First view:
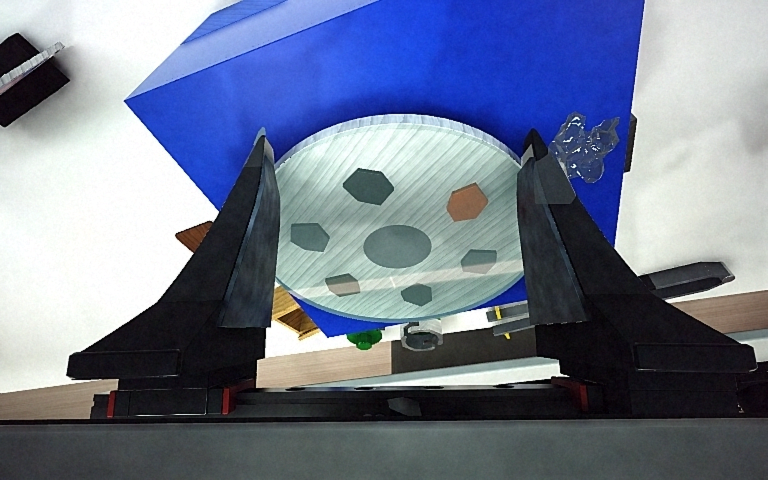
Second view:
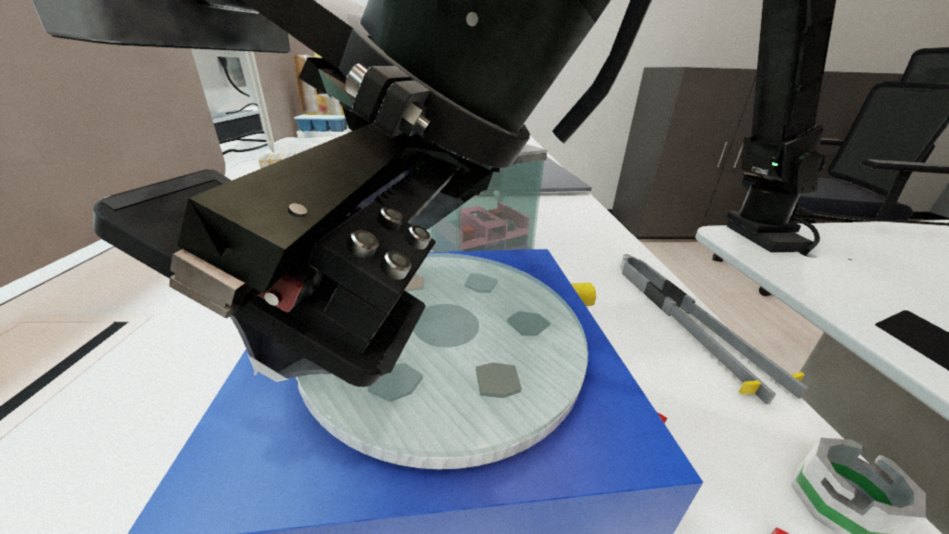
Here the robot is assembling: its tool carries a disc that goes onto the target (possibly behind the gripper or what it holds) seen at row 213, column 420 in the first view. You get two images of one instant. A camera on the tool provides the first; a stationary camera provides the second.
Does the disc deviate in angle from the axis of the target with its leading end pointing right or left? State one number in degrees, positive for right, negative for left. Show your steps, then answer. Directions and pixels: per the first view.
Leading end at (397, 237)
10 mm back along its center line: (397, 254)
If it were straight, that would be at (397, 254)
The difference has a component of 0.3 px left
At about 2.31 px/mm, that's 0.3 / 2.31 = 0.1 mm
Its back end leans asin(0.1 / 10) = 1° that way, so its leading end points right
Final answer: 1
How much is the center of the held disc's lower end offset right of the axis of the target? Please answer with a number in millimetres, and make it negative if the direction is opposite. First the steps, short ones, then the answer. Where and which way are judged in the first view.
Leading end at (397, 237), target at (420, 213)
Gap along the axis ≈ 6.1 mm
Pushed straight on, it lands at (396, 228)
Its miss has a component of 24.4 px left
Scale that way ≈ 2.21 px/mm
Offset = 24.4 / 2.21 = 11.0 mm
Final answer: -11.0
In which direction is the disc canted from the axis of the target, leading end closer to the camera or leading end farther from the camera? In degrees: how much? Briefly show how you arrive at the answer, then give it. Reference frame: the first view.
Leading end at (397, 237)
10 mm back along its center line: (397, 254)
If it were straight, that would be at (397, 254)
The difference has a component of 0.9 px farther from the camera
At about 1.56 px/mm, that's 0.9 / 1.56 = 0.6 mm
Its back end leans asin(0.6 / 10) = 3° that way, so its leading end points closer to the camera
Final answer: 3 degrees closer
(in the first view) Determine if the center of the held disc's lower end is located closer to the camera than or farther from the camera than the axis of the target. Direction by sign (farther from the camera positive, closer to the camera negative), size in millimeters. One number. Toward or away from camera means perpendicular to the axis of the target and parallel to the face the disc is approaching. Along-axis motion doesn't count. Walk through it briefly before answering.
The first view: leading end at (397, 237), target at (420, 213)
The second view: leading end at (445, 334), target at (433, 328)
Let g be the gap along the axis, d the offset away from the first view's camera, and s the offset to the right in the first view
s ≈ -11.0 mm
In the first view it looks 9.8 mm out along the axis: 0.67 g + 0.74 d + 0.04 s = 9.8
In the second view it looks -3.1 mm out along the axis: 0.78 g - 0.15 d + 0.61 s = -3.1
Solving: g = 6.2 mm, d = 8.2 mm
Final answer: 8.2
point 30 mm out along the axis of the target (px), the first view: (425, 264)
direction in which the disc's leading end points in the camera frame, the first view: [0.00, -0.76, 0.66]
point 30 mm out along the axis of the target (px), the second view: (431, 276)
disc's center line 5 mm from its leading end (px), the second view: (445, 326)
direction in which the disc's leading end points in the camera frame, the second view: [-0.08, 0.86, 0.50]
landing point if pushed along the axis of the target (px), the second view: (445, 344)
